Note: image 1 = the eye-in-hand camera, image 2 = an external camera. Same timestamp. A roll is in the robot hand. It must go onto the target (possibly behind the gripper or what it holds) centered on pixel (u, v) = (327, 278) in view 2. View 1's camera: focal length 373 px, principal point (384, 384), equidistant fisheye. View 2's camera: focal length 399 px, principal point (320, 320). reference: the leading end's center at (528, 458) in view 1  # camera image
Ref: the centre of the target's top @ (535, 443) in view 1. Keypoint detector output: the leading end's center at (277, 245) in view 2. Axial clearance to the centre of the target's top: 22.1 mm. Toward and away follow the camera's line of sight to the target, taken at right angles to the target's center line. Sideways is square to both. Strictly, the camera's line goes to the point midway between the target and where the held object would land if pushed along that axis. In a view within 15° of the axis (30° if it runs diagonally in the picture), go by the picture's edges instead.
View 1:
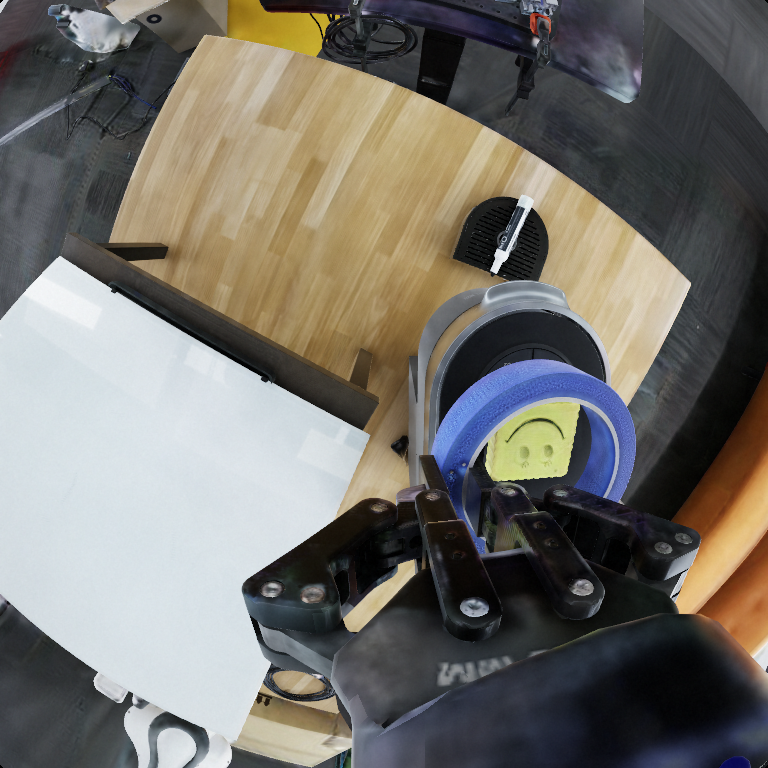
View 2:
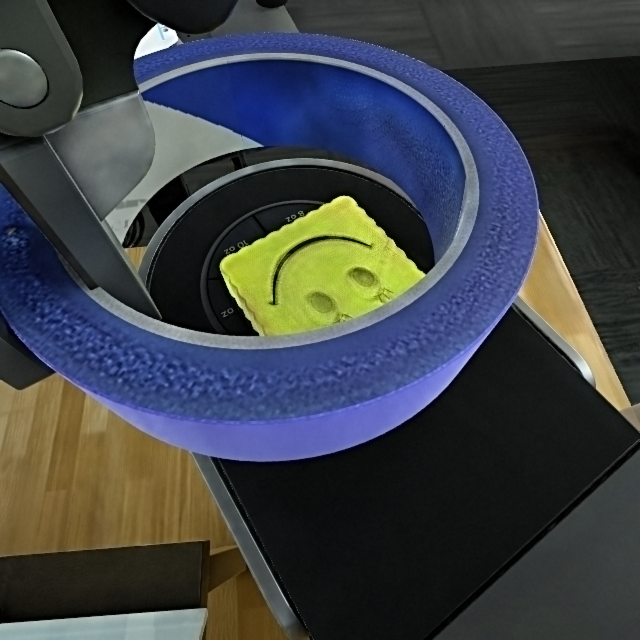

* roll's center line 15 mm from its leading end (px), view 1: (539, 472)
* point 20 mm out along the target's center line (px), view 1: (548, 460)
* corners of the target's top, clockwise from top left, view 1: (497, 403), (581, 401), (566, 476), (489, 482)
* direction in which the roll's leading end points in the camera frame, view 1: [-0.02, -0.27, 0.96]
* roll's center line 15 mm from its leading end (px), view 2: (271, 198)
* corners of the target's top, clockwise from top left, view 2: (213, 261), (347, 190), (448, 295), (302, 392)
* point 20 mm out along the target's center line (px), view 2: (328, 236)
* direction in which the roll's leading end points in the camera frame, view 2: [-0.01, 0.51, 0.86]
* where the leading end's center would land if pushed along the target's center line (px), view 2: (285, 291)
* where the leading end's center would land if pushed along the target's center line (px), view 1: (515, 439)
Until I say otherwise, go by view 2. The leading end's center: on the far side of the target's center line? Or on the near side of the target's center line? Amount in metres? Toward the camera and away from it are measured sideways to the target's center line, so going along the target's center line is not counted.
0.0035 m to the near side
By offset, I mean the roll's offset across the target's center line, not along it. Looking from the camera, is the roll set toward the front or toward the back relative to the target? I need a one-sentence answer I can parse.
It is set toward the front.
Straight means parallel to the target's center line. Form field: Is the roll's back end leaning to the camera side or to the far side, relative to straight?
The back end leans 3.7° to the far side.
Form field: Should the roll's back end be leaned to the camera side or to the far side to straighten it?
The back end should be leaned 3.7° to the camera side.
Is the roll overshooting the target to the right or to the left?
left
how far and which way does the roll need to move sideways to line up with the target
12.9 mm right
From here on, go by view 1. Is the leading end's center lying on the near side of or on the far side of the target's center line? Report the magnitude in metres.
0.0106 m to the near side
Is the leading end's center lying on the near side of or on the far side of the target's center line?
near side
